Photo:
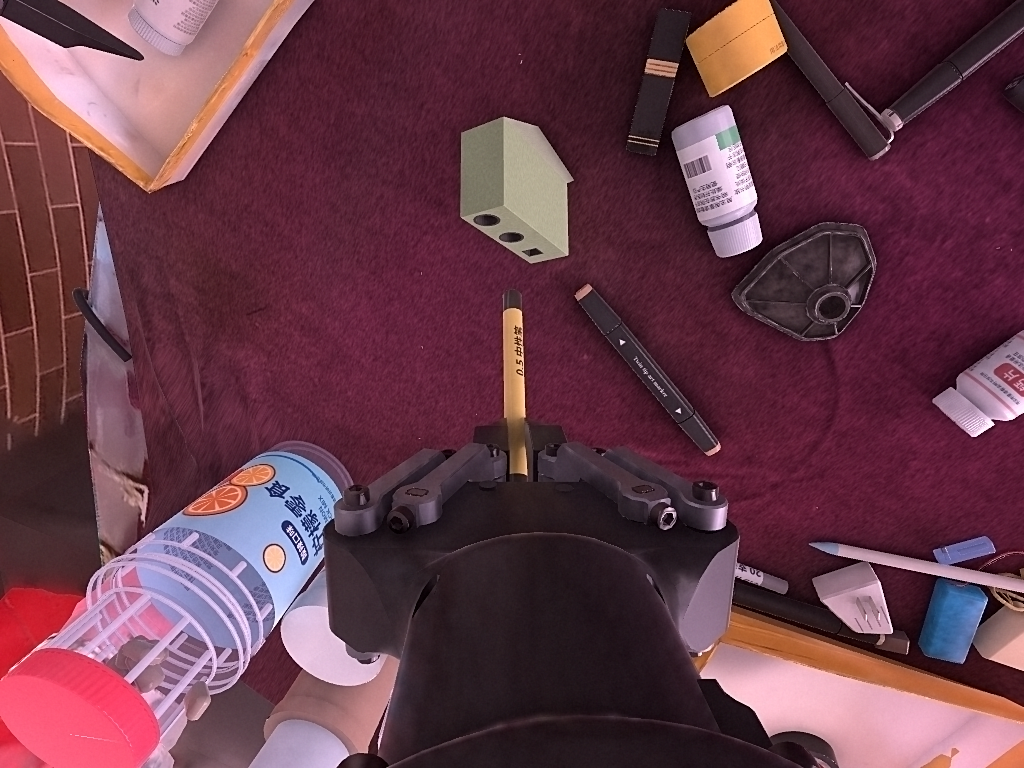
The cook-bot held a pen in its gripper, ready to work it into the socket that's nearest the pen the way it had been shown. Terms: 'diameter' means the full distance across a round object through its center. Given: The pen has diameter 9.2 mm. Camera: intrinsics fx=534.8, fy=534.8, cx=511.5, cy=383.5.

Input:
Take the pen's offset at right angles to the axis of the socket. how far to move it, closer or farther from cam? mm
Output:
farther, 5.6 mm
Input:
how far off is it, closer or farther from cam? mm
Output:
closer, 5.6 mm
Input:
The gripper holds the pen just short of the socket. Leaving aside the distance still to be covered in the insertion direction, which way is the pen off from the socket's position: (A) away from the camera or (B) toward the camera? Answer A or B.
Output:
B
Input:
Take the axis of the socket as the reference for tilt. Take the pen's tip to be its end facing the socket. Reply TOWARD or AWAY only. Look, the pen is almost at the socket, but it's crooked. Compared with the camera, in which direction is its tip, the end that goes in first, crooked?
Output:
AWAY
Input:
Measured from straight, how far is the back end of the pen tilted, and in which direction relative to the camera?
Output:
20°, toward the camera
